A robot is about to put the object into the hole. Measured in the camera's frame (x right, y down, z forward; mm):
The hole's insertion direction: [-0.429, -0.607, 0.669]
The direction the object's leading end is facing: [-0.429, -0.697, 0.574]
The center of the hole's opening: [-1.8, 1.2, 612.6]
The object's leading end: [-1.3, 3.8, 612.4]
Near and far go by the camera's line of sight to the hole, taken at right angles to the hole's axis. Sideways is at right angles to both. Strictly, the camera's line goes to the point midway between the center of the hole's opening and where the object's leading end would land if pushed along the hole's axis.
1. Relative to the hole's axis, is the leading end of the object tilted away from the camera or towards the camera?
Towards
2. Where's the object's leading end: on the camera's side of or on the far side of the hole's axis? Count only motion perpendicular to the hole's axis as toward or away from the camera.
Far side
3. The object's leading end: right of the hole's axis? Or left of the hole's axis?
Left
